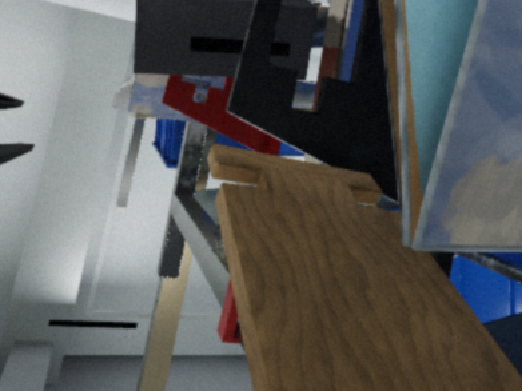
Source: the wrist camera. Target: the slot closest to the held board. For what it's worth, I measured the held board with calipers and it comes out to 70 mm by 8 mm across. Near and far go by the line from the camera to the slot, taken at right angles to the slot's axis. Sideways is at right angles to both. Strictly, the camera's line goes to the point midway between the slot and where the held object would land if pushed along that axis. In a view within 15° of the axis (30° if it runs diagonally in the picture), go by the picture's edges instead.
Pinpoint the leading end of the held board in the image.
(293, 166)
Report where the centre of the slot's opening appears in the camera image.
(241, 47)
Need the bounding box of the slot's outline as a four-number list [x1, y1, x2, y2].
[189, 36, 290, 56]
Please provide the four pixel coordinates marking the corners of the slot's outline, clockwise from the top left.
(190, 36), (290, 43), (288, 56), (189, 50)
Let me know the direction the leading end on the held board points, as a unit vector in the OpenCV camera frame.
[-0.28, -0.36, 0.89]
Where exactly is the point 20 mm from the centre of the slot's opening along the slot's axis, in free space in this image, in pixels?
(246, 56)
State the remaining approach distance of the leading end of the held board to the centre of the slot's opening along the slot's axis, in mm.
Can't tell exactly from this far: about 147 to 184 mm. A closer look would settle it.
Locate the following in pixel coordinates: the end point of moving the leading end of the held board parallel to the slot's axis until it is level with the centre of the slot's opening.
(230, 38)
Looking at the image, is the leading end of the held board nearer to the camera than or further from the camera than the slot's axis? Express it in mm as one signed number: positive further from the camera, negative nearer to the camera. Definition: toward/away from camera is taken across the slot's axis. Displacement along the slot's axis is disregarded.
-9.2
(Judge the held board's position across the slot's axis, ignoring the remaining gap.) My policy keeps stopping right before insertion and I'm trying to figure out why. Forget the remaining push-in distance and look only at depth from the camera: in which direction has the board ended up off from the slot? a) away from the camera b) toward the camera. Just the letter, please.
b
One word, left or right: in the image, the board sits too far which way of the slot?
left
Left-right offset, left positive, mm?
4.0 mm
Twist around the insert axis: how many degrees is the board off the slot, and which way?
12°, clockwise
